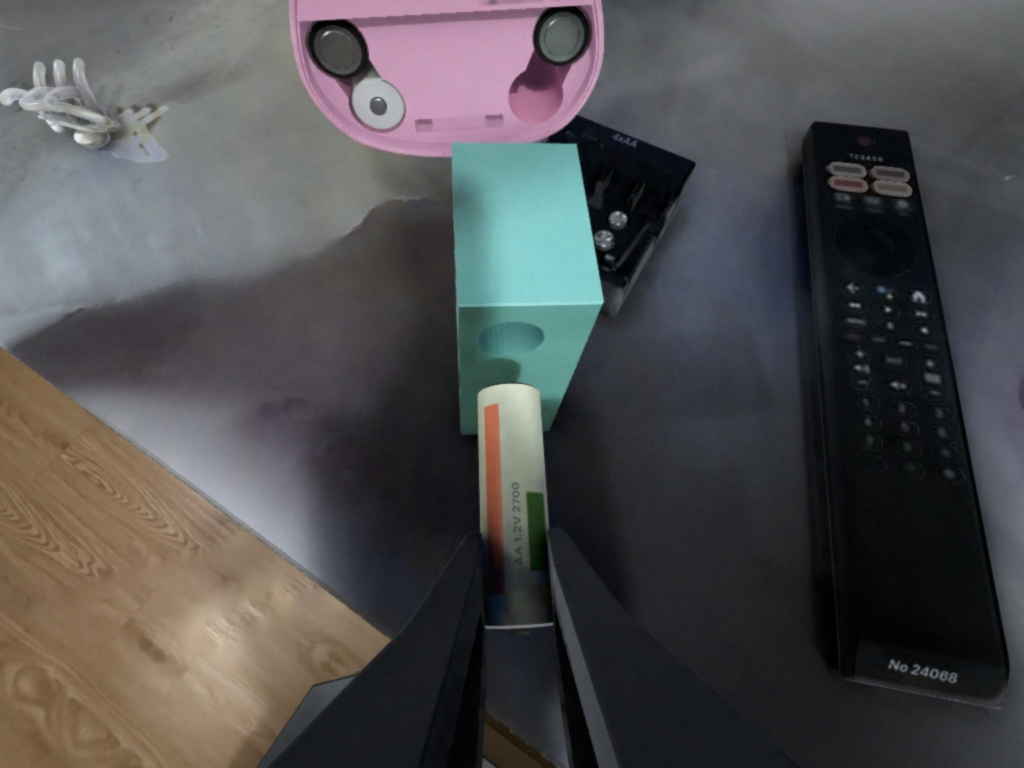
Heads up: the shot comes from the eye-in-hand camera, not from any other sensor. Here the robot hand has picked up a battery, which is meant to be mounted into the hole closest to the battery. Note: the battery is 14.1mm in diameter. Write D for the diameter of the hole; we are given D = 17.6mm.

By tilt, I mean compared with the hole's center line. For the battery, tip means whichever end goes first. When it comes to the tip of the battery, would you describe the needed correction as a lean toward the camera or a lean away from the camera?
Away
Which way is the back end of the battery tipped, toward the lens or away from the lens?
Away from the lens
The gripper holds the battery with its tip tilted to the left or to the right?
The tip is tilted to the right.
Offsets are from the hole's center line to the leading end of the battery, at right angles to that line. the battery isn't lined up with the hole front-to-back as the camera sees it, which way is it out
forward, toward the camera
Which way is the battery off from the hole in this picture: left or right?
left
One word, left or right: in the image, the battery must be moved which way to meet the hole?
right
